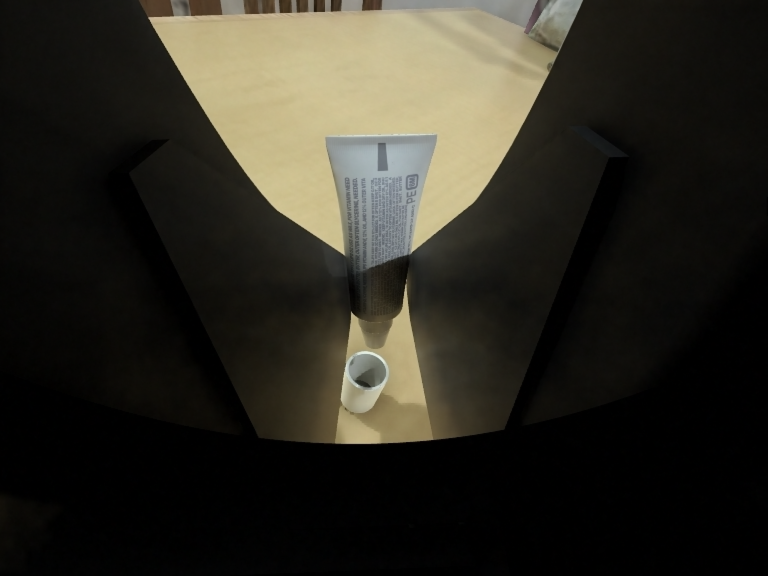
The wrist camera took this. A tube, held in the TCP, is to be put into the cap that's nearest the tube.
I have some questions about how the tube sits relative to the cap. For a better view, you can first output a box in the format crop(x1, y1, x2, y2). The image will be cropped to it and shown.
crop(310, 230, 470, 390)
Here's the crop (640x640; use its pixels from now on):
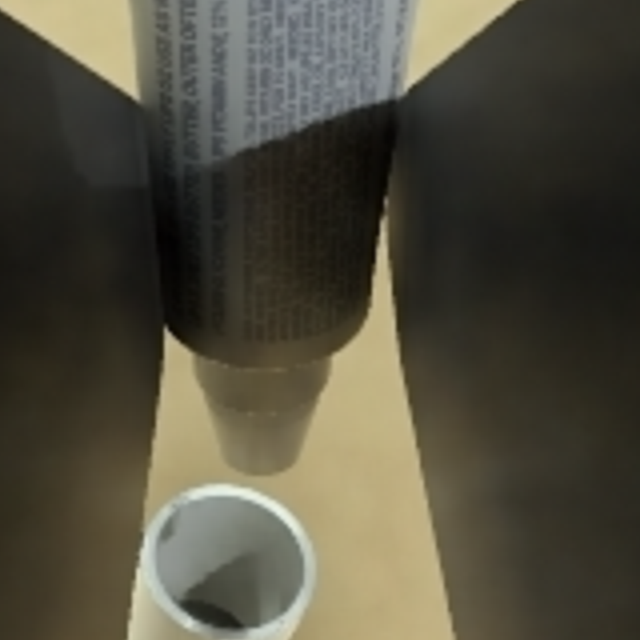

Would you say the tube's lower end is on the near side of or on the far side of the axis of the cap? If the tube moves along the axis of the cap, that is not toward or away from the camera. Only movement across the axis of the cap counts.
Far side

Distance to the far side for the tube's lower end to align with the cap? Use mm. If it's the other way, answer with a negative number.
-2.4

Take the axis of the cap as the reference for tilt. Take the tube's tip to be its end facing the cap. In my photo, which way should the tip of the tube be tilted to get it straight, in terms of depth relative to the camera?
Away from the camera

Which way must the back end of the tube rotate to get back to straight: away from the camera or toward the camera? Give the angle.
Toward the camera, 6°

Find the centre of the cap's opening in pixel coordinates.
(230, 560)

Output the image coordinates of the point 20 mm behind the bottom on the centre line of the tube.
(266, 254)

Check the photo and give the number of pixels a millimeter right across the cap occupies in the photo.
11.8

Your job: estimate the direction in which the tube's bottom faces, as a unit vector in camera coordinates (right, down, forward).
[-0.04, 0.79, 0.61]

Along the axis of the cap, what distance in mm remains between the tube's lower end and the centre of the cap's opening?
12.7 mm

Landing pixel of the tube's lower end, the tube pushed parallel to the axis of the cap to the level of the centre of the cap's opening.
(228, 534)

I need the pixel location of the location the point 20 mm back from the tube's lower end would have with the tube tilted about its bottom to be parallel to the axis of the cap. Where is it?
(320, 288)
